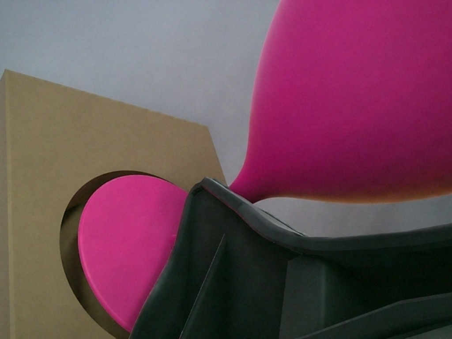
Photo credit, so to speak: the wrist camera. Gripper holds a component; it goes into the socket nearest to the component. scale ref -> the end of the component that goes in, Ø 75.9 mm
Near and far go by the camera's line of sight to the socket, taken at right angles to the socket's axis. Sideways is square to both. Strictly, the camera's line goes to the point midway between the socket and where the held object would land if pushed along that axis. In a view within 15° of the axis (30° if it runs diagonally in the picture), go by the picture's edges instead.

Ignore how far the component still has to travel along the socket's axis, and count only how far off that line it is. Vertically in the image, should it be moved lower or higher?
Higher
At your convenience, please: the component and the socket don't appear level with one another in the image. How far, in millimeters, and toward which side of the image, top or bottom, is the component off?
Toward the bottom, 3.7 mm
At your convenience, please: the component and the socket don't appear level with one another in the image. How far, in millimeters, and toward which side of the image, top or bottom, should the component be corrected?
Toward the top, 3.7 mm
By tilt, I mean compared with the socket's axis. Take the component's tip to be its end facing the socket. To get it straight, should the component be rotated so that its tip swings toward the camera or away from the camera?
Away from the camera
